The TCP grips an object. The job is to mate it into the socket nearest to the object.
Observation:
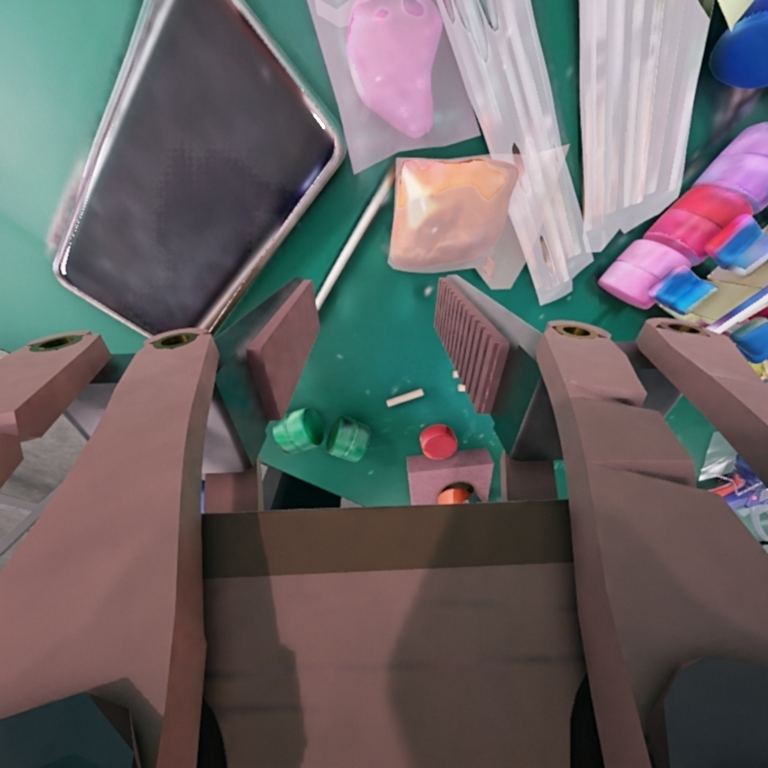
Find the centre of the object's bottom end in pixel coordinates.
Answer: (454, 497)
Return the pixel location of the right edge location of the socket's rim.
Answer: (474, 488)
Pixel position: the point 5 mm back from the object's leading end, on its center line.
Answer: (455, 501)
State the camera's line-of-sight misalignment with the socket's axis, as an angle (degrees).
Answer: 59 degrees
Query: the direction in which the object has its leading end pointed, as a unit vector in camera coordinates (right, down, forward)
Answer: [-0.02, -0.61, 0.79]
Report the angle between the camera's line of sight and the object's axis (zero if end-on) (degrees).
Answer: 62 degrees
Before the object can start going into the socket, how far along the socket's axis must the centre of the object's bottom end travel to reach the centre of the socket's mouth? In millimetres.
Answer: 2.9 mm
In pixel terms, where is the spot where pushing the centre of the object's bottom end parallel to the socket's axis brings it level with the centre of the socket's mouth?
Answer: (453, 494)
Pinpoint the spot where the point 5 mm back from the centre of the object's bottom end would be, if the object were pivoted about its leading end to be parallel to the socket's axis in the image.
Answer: (455, 501)
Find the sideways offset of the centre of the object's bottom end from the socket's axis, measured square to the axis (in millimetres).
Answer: 4.9 mm
